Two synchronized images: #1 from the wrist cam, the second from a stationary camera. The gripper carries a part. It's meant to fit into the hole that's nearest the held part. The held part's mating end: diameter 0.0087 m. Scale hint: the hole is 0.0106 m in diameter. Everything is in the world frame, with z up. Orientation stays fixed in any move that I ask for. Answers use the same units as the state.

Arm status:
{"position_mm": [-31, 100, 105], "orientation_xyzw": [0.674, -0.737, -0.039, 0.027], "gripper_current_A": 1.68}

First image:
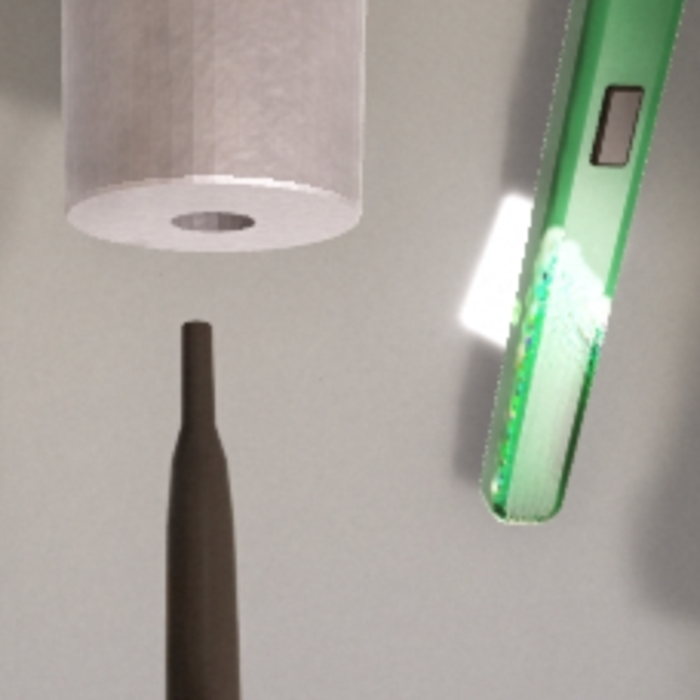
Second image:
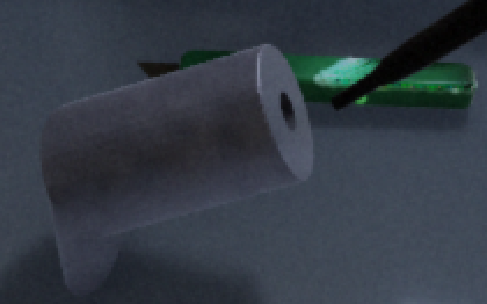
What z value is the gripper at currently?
105 mm
